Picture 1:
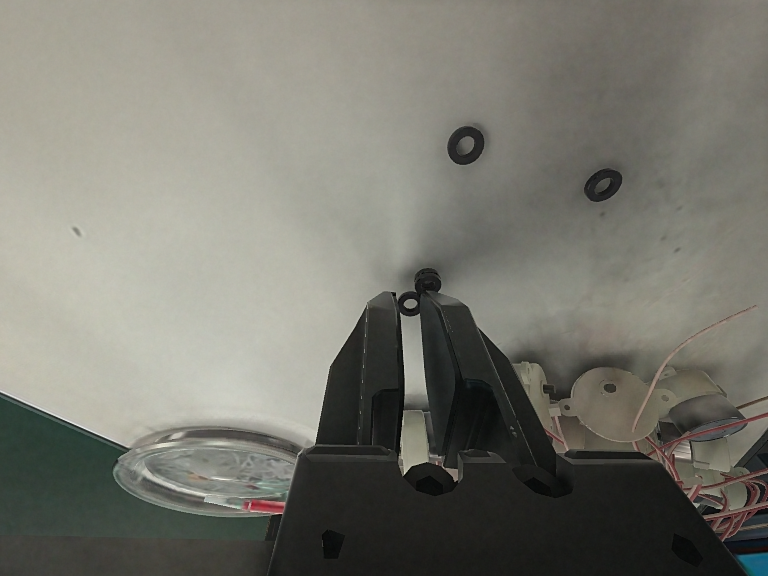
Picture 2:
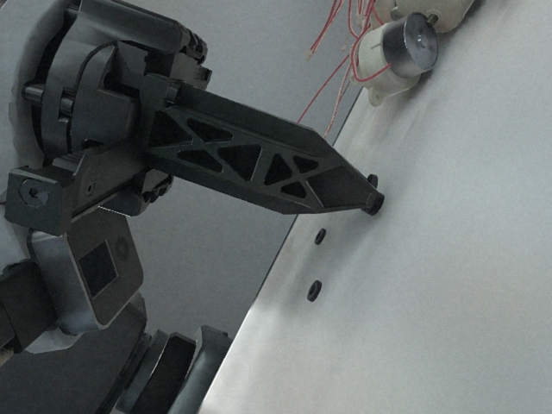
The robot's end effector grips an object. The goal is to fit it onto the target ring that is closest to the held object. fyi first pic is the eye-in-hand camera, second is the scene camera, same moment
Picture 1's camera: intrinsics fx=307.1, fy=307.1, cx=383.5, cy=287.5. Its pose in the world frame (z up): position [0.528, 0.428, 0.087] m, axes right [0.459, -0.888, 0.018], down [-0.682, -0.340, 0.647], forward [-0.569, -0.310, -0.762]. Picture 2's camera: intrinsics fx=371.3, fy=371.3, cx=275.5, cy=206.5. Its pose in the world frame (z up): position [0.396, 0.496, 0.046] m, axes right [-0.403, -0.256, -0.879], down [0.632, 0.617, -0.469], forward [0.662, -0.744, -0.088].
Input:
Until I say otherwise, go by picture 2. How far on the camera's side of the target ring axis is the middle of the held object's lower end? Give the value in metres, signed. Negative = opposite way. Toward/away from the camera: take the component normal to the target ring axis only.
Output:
0.0067

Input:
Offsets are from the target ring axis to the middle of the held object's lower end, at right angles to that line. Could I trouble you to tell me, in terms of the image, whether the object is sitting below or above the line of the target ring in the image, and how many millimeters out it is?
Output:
Above, 4.8 mm

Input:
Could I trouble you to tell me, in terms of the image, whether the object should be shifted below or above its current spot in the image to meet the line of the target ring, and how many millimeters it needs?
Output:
Below, 4.8 mm

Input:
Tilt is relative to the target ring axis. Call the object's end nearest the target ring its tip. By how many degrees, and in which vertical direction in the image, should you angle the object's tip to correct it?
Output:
14° down

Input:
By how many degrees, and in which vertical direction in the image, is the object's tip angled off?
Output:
14° up
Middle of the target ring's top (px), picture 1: (428, 286)
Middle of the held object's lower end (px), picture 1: (410, 302)
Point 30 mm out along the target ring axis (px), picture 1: (442, 356)
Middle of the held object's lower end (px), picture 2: (373, 187)
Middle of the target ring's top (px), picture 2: (367, 199)
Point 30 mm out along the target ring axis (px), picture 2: (298, 161)
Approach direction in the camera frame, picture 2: [0.88, 0.47, 0.09]
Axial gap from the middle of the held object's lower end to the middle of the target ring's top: 0.0023 m
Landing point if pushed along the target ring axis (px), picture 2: (378, 191)
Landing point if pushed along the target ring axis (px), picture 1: (409, 298)
